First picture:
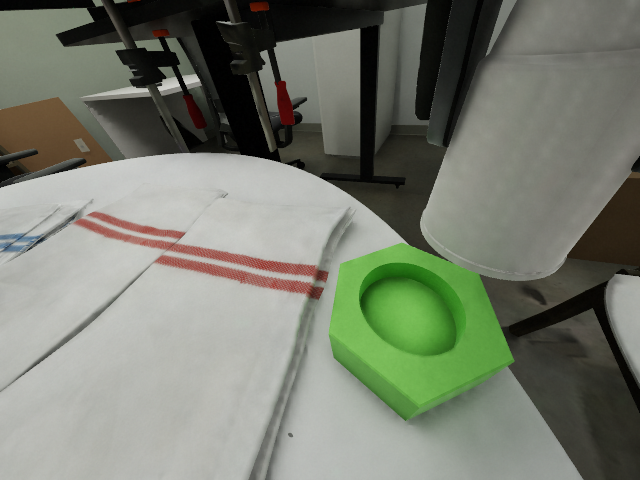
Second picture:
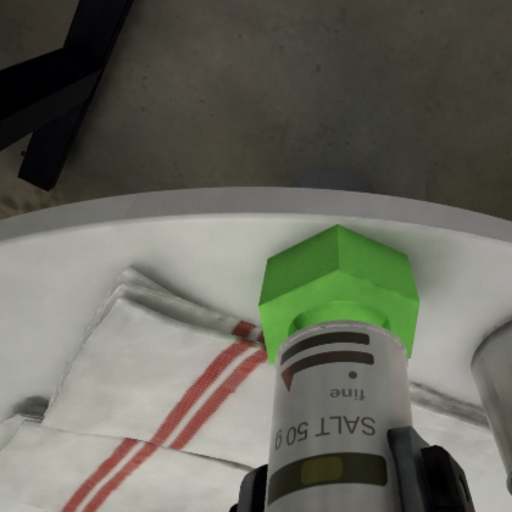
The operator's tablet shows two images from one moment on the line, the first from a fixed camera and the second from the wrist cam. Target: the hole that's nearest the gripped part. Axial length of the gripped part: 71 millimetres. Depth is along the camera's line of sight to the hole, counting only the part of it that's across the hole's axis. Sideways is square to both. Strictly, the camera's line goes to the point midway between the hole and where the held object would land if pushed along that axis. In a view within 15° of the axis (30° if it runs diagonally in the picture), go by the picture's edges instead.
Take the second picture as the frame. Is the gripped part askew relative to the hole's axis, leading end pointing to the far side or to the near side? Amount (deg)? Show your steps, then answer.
Leading end at [341, 360]
30 mm back along its center line: [344, 452]
If it were straight, that would be at [345, 452]
The difference has a component of 0.1 px to the near side
At about 1.63 px/mm, that's 0.1 / 1.63 = 0.1 mm
Its rear end leans asin(0.1 / 30) = 0° that way
Answer: 0°

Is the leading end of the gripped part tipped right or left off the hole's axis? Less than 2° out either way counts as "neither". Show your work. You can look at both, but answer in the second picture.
Leading end at [341, 360]
30 mm back along its center line: [344, 452]
If it were straight, that would be at [345, 452]
The difference has a component of 1.1 px left
At about 3.49 px/mm, that's 1.1 / 3.49 = 0.3 mm
Its rear end leans asin(0.3 / 30) = 1° that way, so its leading end points right
Answer: neither

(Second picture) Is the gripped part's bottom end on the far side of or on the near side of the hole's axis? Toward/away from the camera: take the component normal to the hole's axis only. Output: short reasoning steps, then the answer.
The second picture: leading end at [341, 360], hole at [340, 335]
The first picture: leading end at [482, 233], hole at [408, 301]
Let g be the gap along the axis, d the offset away from the second picture's camera, and s the offset to the right in the second picture
s ≈ 0.3 mm
In the second picture it looks 8.6 mm out along the axis: 0.79 g + 0.62 d = 8.6
In the first picture it looks 34.6 mm out along the axis: 0.55 g - 0.64 d - 0.54 s = 34.6
Solving: g = 32.0 mm, d = -26.9 mm
Answer: near side
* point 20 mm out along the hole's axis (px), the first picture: [416, 275]
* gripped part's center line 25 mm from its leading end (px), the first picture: [514, 172]
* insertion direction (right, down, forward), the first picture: [0.12, 0.72, 0.68]
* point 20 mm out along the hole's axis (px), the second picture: [341, 374]
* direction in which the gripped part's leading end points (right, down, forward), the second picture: [-0.03, -0.57, 0.82]
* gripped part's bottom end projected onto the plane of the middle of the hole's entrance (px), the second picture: [339, 293]
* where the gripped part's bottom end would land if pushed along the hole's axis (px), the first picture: [456, 281]
